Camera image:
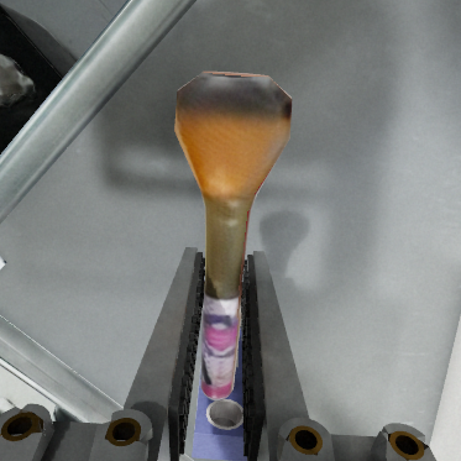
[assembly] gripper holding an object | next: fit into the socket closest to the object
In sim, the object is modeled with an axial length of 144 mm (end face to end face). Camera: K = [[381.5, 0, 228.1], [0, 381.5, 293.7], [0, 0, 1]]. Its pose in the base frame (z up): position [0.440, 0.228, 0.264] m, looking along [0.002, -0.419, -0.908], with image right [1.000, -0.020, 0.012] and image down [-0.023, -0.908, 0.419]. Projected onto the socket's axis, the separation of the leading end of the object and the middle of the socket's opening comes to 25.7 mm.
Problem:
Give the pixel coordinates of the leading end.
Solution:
[216, 391]

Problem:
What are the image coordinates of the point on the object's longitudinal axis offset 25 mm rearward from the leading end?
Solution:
[218, 361]

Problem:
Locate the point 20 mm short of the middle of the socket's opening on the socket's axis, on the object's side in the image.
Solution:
[229, 394]

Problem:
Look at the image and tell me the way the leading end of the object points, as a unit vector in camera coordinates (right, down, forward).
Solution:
[-0.06, 0.73, 0.68]

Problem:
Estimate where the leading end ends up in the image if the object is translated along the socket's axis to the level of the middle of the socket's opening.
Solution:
[212, 416]

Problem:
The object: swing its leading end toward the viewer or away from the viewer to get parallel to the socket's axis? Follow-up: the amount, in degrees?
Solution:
1° toward

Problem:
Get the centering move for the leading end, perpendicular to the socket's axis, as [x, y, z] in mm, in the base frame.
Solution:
[7.3, -0.2, -2.4]

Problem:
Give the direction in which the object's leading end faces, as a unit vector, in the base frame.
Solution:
[-0.07, -0.95, -0.32]

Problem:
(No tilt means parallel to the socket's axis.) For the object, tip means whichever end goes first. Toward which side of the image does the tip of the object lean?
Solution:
Right

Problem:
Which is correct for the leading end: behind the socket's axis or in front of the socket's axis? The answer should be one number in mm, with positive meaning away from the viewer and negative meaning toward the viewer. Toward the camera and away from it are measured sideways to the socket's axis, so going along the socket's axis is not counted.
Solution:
-3

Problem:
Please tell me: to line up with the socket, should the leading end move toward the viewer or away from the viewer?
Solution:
away

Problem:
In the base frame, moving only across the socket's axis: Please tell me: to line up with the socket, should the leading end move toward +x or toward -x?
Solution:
+x

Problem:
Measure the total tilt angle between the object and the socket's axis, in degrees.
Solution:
3
